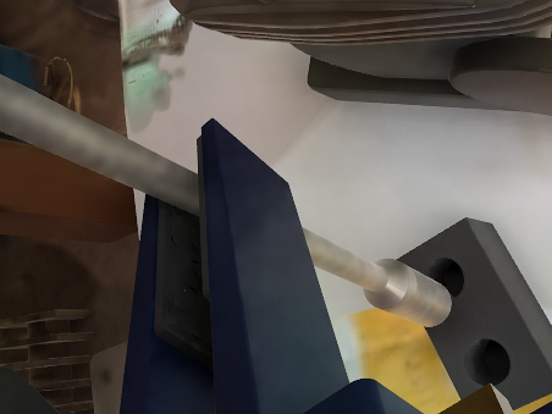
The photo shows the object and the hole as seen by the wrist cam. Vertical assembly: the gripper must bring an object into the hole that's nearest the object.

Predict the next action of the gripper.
Swing the object's back end 12° toward the bottom of the picture, pivoting on its leading end. Move the object 9 mm toward the top of the picture and 7 mm to the far side. Then push it straight in.
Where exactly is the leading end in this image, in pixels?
(430, 304)
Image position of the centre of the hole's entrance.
(442, 279)
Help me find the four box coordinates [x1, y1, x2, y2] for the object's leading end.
[409, 281, 451, 327]
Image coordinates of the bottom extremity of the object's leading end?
(429, 327)
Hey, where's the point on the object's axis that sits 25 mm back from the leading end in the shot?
(399, 290)
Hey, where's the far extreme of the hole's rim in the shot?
(421, 280)
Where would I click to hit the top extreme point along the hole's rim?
(440, 257)
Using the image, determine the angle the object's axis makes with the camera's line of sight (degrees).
26
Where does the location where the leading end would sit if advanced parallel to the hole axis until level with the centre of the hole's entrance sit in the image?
(459, 301)
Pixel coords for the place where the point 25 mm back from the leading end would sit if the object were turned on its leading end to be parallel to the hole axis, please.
(401, 306)
